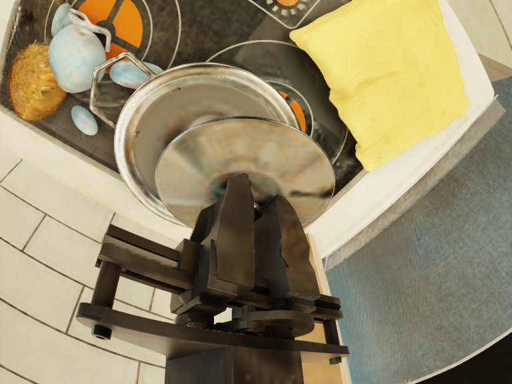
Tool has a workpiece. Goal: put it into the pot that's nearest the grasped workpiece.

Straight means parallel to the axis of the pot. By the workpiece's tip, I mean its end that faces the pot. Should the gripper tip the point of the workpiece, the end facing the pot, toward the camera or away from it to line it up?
Away from it

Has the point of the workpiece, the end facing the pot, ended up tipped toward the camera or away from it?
Toward the camera

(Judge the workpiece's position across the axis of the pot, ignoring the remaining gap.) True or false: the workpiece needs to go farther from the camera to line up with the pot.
False

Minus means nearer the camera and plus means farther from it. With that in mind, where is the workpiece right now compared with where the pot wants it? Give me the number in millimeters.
+1 mm

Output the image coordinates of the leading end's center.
(244, 193)

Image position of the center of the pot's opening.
(206, 162)

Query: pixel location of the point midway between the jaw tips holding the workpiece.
(244, 202)

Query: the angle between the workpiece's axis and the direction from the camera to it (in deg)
49°

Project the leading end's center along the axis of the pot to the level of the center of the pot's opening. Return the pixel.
(244, 168)
